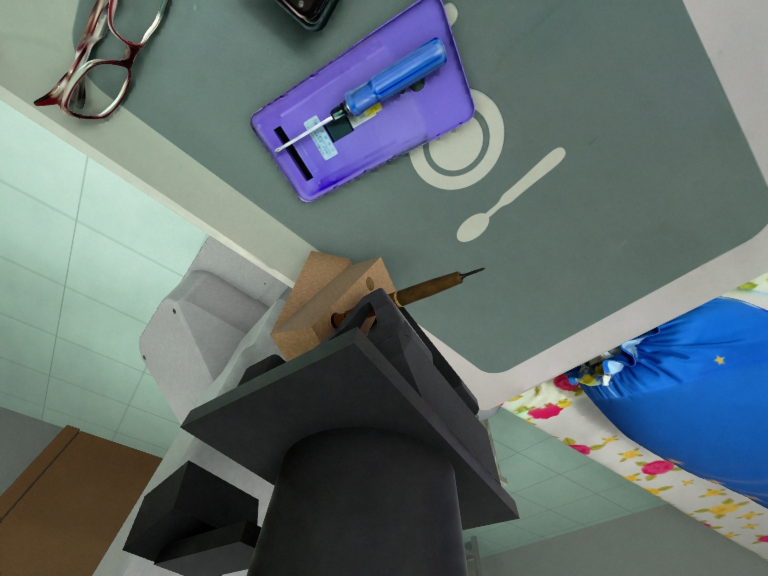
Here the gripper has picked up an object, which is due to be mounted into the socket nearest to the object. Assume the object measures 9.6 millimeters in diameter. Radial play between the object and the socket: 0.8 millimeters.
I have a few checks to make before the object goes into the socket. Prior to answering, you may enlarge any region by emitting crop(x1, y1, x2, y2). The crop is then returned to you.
crop(290, 280, 390, 380)
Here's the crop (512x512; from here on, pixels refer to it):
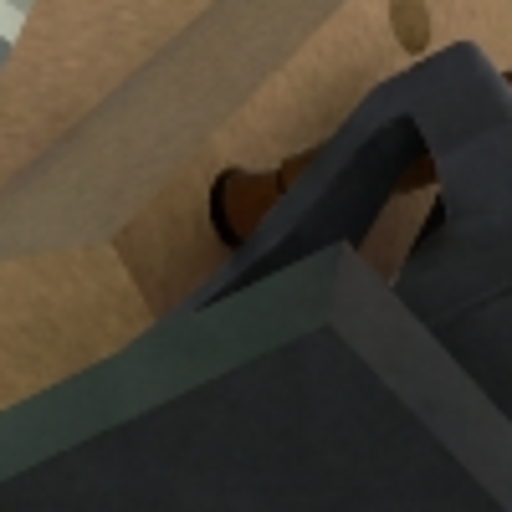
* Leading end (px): (247, 208)
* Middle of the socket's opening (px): (238, 208)
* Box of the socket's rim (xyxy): [209, 166, 267, 252]
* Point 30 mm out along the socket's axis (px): (432, 173)
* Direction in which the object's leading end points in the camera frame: [-0.80, 0.31, 0.51]
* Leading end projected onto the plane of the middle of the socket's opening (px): (231, 212)
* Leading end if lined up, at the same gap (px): (255, 205)
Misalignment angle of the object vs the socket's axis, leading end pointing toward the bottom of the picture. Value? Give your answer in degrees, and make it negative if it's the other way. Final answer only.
7
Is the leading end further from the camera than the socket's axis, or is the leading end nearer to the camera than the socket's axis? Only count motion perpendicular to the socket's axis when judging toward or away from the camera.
Nearer
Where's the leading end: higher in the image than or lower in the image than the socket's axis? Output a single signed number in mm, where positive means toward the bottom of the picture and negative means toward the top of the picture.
0.2
